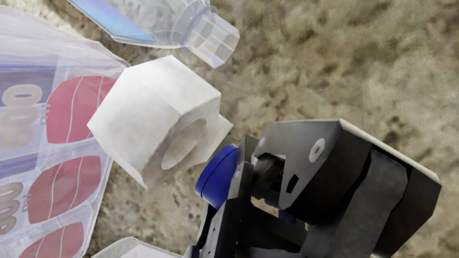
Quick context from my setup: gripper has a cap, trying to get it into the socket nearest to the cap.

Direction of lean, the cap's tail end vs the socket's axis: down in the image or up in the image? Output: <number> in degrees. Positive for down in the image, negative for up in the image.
-2
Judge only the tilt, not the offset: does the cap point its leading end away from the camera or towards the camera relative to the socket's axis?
Away
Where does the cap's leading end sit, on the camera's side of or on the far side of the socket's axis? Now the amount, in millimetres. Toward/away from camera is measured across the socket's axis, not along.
5.1 mm to the far side
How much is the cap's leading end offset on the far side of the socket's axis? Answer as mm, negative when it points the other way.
5.1
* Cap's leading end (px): [215, 168]
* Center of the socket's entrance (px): [184, 144]
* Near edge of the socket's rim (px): [176, 137]
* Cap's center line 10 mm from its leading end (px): [230, 180]
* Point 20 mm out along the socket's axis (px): [214, 168]
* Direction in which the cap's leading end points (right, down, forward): [-0.77, -0.56, 0.30]
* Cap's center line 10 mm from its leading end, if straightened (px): [230, 180]
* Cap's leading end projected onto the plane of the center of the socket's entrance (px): [187, 145]
